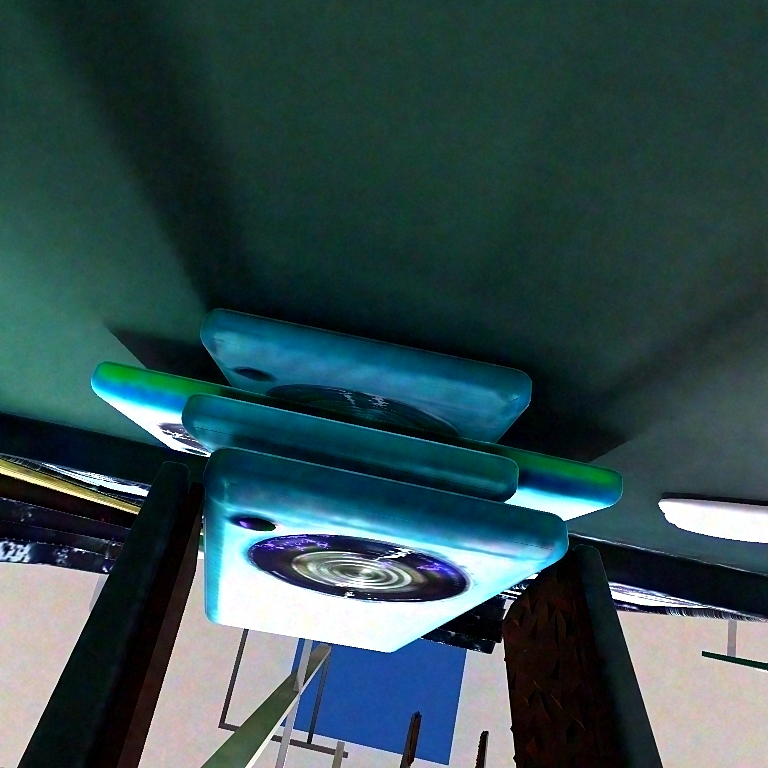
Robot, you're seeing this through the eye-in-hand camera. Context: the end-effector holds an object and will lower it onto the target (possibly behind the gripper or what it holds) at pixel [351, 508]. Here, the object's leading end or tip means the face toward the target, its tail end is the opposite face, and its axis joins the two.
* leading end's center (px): x=338, y=568
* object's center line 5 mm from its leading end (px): x=334, y=591
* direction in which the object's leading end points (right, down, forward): [0.12, -0.84, 0.53]
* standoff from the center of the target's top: 13.9 mm
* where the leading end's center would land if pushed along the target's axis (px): x=352, y=504
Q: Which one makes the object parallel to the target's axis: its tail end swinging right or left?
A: left
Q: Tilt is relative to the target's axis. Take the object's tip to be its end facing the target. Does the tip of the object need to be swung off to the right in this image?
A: Yes.
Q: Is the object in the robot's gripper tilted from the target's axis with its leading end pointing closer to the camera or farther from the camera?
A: farther
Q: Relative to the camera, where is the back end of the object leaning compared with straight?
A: Toward the camera
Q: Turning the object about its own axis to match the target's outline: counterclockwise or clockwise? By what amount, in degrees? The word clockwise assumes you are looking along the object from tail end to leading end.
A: counterclockwise, 10°
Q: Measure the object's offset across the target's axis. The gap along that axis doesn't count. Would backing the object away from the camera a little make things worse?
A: No
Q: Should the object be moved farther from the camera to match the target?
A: Yes
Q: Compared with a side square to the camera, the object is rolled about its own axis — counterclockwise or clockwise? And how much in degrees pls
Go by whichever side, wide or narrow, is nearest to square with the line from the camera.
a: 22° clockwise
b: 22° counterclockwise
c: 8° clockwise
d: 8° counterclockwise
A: c
